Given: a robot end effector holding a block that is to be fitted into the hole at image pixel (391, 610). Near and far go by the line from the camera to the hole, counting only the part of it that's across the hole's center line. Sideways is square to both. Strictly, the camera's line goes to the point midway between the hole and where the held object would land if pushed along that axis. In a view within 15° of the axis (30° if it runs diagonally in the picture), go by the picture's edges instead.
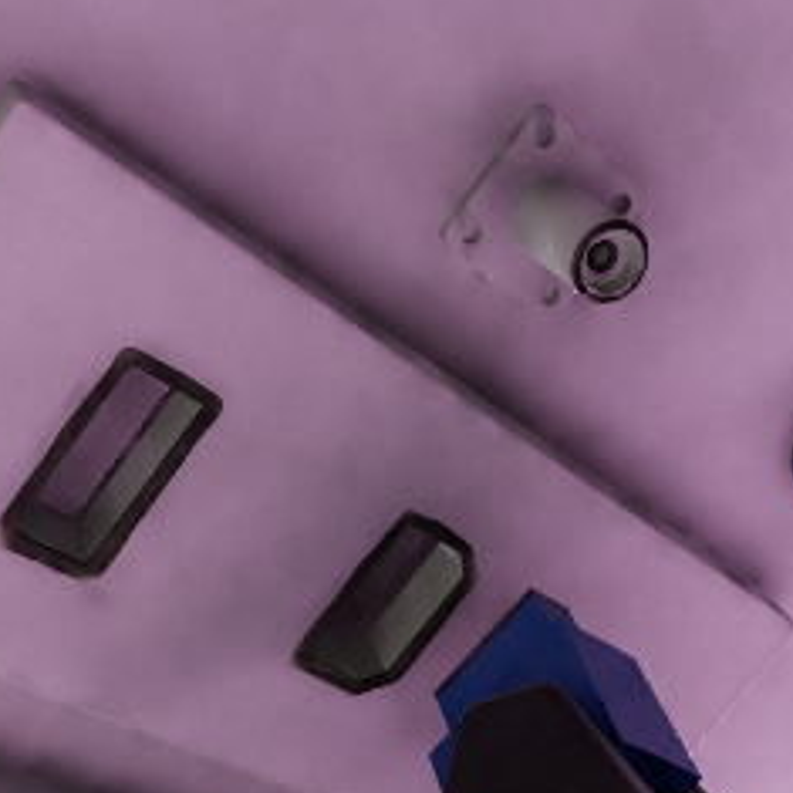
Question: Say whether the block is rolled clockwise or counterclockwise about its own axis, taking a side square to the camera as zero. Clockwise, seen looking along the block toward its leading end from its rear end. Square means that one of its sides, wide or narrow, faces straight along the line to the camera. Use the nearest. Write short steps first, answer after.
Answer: Across its leading end, its midline runs from (458, 703) to (555, 601)
Square to the camera, that would run from (438, 685) to (574, 621)
So it's rolled about 29° counterclockwise
Final answer: counterclockwise
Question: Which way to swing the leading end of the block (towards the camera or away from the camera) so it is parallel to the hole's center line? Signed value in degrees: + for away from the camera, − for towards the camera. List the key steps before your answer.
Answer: Leading end at (506, 653)
10 mm back along its center line: (535, 715)
If it were straight, that would be at (543, 706)
The difference has a component of 3.0 px away from the camera
At about 6.73 px/mm, that's 3.0 / 6.73 = 0.4 mm
Its rear end leans asin(0.4 / 10) = 2° that way, so its leading end points towards the camera
Final answer: 2
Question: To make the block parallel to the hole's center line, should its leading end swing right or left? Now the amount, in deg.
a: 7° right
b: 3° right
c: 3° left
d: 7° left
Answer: d
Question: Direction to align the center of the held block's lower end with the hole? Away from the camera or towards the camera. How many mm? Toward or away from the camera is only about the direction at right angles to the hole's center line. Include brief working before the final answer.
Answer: Leading end at (506, 653), hole at (391, 610)
Gap along the axis ≈ 9.4 mm
Pushed straight in, it lands at (475, 608)
Its miss has a component of 44.2 px away from the camera
Scale that way ≈ 6.73 px/mm
Offset = 44.2 / 6.73 = 6.6 mm
Final answer: 6.6 mm towards
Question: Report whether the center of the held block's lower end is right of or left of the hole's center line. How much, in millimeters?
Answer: 8.1 mm right
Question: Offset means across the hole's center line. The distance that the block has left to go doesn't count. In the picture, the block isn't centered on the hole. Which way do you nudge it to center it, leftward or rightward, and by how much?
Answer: Leftward, 8.1 mm
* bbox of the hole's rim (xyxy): [309, 526, 465, 682]
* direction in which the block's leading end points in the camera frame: [-0.29, -0.57, 0.77]
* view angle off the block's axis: 46°
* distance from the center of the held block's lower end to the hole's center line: 10.4 mm
